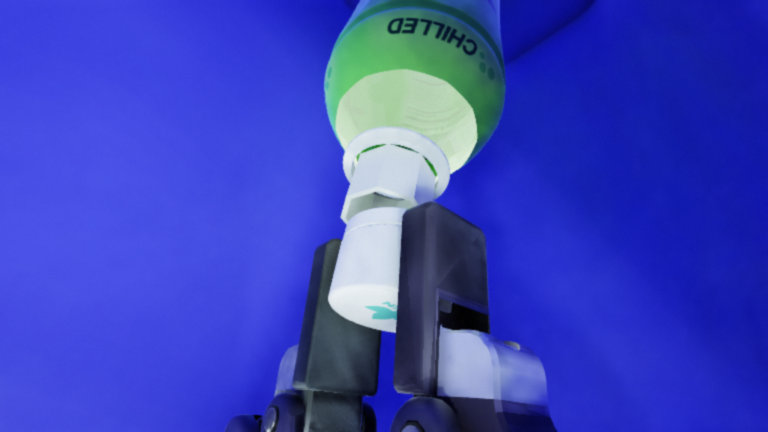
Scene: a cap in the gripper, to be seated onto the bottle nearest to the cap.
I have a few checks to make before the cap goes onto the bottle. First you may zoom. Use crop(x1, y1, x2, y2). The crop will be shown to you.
crop(270, 120, 500, 350)
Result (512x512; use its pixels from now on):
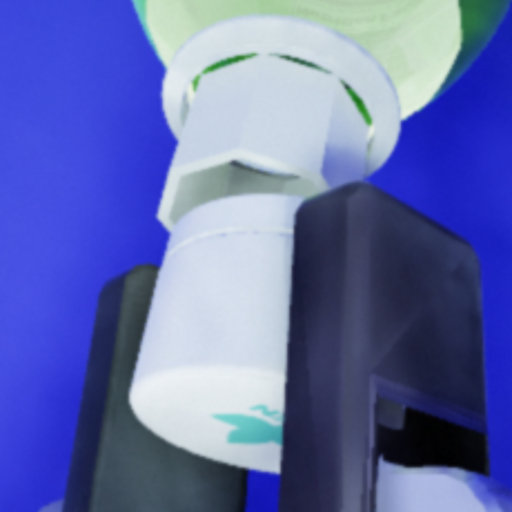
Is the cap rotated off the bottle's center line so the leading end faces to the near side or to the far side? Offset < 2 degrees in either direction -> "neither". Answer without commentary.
Near side
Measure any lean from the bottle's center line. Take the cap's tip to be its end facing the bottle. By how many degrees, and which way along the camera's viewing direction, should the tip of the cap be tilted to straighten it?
7° away from the camera
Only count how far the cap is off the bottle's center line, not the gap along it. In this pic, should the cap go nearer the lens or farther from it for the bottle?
Nearer
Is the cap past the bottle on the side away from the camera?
Yes
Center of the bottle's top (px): x=254, y=221
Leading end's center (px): x=293, y=264
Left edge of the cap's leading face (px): x=169, y=241
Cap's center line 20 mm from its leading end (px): x=266, y=426
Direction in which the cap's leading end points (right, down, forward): [0.17, -0.82, 0.54]
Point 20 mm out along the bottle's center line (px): x=221, y=364
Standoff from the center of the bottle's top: 4.1 mm
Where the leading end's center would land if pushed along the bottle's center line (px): x=297, y=237
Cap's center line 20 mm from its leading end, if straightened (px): x=264, y=416
